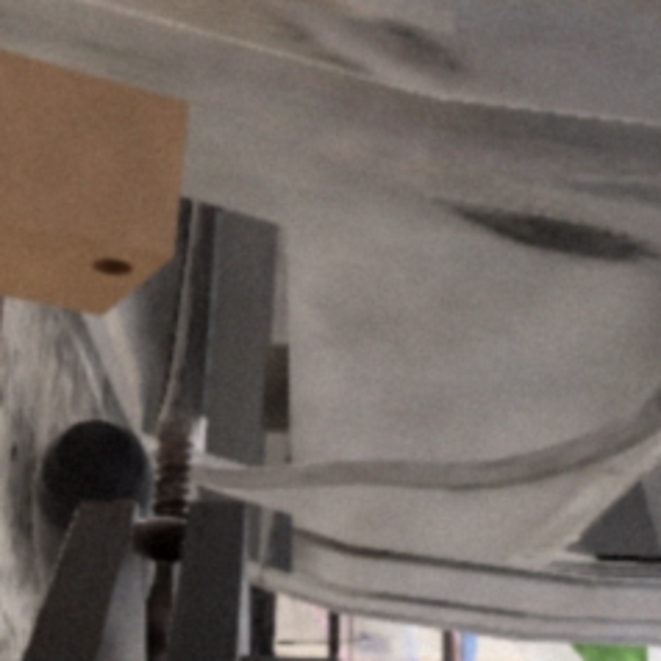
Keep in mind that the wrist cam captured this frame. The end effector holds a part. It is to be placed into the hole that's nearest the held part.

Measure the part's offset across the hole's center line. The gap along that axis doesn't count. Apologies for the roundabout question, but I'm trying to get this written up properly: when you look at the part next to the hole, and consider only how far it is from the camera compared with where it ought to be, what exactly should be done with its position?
Move it farther from the camera

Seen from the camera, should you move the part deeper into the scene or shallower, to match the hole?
Deeper

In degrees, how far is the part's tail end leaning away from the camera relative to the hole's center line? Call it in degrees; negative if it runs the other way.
-7.9

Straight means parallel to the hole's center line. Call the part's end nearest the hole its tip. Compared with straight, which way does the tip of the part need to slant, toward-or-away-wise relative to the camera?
Toward the camera
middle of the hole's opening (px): [112, 267]
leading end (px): [176, 414]
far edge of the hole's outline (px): [112, 274]
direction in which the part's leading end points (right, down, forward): [0.02, -0.80, 0.60]
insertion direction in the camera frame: [0.04, -0.87, 0.48]
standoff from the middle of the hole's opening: 18.8 mm
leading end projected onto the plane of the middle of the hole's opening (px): [189, 268]
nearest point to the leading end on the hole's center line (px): [95, 412]
